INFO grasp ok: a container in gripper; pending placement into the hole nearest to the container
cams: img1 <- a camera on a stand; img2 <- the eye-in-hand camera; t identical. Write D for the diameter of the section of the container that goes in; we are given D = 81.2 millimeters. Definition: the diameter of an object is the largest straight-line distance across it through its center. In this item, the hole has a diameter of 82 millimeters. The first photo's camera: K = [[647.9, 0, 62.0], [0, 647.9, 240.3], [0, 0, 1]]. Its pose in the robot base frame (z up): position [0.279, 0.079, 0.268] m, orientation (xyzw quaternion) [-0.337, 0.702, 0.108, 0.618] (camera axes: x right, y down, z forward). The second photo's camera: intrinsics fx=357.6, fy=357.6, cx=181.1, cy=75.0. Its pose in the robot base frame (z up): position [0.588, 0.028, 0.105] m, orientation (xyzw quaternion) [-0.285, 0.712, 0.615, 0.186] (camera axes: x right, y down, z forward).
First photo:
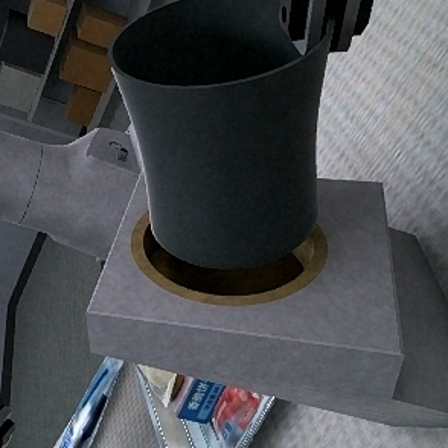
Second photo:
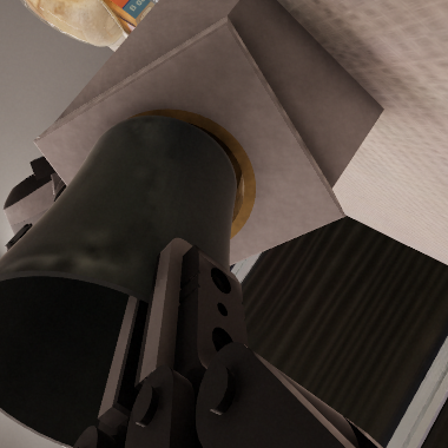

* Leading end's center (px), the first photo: [231, 215]
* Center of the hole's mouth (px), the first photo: [225, 240]
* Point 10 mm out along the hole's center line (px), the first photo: [226, 223]
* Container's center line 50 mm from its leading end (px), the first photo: [224, 130]
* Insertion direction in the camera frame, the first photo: [0.11, 0.79, 0.60]
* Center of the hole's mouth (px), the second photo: [171, 186]
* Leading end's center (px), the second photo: [161, 179]
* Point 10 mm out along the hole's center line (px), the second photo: [168, 197]
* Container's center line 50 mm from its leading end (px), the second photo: [136, 256]
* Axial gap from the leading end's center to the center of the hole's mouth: 8 mm
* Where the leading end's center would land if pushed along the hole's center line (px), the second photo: [163, 171]
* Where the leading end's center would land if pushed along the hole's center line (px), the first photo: [231, 227]
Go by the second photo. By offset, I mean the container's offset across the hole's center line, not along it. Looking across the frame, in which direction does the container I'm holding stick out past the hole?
To the left.
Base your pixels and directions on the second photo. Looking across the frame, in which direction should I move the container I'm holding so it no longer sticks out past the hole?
To the right.
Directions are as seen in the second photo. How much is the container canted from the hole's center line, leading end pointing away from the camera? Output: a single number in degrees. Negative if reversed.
-8
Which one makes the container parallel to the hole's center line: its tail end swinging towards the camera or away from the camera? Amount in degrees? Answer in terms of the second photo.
Towards, 8 degrees
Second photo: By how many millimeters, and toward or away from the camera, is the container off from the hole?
8 mm toward the camera.
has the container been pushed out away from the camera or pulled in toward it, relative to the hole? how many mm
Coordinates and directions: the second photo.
pulled in toward the camera, 8 mm
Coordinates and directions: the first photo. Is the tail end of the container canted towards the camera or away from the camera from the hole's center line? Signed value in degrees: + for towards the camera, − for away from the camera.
4
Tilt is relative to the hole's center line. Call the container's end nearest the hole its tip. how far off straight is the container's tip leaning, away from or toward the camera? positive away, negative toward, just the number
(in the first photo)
+4°
